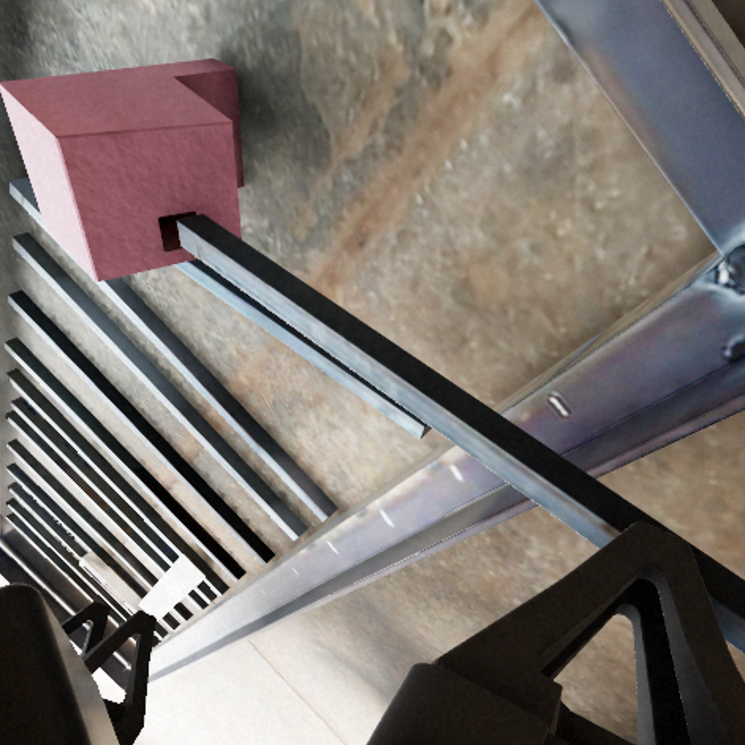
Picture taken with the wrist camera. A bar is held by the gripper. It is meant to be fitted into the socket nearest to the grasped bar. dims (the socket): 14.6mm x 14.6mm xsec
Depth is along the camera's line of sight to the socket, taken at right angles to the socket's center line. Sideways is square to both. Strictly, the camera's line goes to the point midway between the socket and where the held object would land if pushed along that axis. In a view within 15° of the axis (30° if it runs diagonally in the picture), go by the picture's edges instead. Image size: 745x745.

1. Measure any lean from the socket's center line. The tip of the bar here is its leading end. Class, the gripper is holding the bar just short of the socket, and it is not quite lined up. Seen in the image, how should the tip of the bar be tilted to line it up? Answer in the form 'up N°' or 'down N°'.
up 5°
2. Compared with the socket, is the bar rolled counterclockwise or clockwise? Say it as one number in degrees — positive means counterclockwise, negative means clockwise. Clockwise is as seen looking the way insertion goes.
0
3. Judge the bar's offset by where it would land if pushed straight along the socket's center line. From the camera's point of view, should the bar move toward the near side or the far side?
Toward the far side.
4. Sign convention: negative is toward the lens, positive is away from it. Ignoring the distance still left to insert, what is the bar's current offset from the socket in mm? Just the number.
-3
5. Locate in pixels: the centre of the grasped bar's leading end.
(191, 229)
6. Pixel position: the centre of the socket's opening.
(180, 231)
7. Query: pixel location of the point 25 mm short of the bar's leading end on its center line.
(231, 257)
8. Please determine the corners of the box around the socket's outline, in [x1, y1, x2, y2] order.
[157, 210, 200, 252]
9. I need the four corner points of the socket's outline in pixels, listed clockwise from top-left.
(157, 217), (196, 210), (200, 244), (164, 252)
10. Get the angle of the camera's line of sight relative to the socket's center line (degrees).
37
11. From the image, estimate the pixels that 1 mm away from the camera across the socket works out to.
2.4
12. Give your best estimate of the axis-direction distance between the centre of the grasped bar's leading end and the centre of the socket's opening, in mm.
7
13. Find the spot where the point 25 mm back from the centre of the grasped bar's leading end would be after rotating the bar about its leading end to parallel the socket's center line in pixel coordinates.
(227, 262)
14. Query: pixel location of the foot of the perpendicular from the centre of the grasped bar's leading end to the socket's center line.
(189, 240)
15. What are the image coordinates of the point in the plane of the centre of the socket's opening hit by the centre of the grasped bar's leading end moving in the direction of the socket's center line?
(182, 220)
